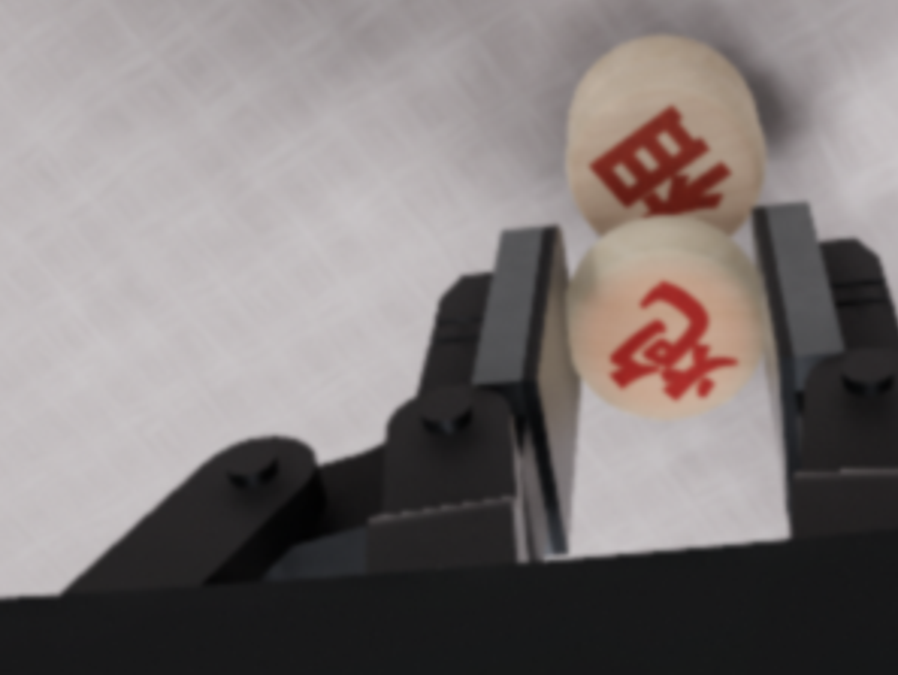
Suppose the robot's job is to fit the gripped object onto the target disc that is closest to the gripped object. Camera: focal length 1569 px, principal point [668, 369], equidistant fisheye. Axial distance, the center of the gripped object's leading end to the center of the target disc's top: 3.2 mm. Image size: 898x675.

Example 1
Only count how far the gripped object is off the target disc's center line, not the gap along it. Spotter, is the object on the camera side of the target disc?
No

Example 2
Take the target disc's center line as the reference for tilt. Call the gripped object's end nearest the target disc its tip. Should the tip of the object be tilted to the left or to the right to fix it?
The tip should be tilted to the right.

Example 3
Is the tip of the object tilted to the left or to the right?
The tip is tilted to the left.

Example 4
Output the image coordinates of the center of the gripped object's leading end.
[665, 296]

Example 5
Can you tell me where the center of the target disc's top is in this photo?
[664, 178]

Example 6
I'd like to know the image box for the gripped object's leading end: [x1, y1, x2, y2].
[569, 210, 760, 377]

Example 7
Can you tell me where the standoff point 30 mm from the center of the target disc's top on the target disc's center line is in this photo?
[650, 300]

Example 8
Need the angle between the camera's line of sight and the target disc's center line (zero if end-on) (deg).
24.9°

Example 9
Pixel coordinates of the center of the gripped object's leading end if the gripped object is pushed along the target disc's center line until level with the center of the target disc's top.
[666, 284]

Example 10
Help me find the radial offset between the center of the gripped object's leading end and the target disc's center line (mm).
14.4 mm
